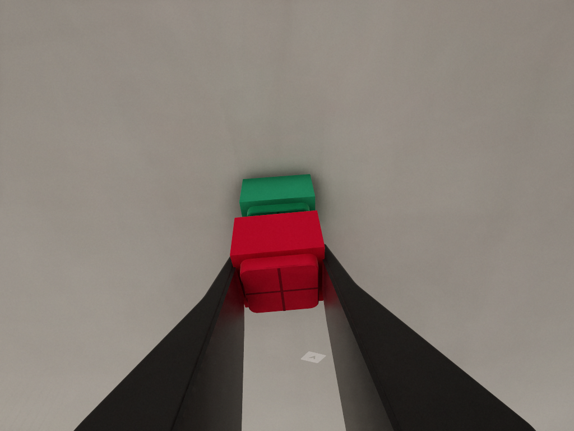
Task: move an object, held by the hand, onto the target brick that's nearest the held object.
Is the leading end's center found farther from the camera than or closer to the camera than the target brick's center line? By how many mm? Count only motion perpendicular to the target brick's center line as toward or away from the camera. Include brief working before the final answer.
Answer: Leading end at (279, 242), target brick at (280, 235)
Gap along the axis ≈ 5.6 mm
Pushed straight on, it lands at (279, 234)
Its miss has a component of 1.6 px closer to the camera
Scale that way ≈ 1.75 px/mm
Offset = 1.6 / 1.75 = 0.9 mm
Answer: 0.9 mm closer
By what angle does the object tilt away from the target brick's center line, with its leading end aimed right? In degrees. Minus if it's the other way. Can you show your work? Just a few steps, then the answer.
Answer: Leading end at (279, 242)
20 mm back along its center line: (281, 282)
If it were straight, that would be at (280, 279)
The difference has a component of 0.6 px right
At about 2.75 px/mm, that's 0.6 / 2.75 = 0.2 mm
Its back end leans asin(0.2 / 20) = 1° that way, so its leading end points left
Answer: -1
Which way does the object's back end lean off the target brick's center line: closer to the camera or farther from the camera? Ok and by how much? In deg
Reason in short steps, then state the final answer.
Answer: Leading end at (279, 242)
20 mm back along its center line: (281, 282)
If it were straight, that would be at (280, 279)
The difference has a component of 2.4 px farther from the camera
At about 1.83 px/mm, that's 2.4 / 1.83 = 1.3 mm
Its back end leans asin(1.3 / 20) = 4° that way, so its leading end points closer to the camera
Answer: 4° farther
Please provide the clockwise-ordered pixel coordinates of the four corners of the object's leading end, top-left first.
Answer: (234, 217), (317, 209), (317, 263), (247, 270)
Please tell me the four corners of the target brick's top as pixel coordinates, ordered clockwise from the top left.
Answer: (245, 213), (310, 208), (311, 255), (253, 259)
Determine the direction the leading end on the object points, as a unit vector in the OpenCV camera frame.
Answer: [-0.06, -0.65, 0.76]
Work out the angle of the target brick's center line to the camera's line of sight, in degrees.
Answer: 41
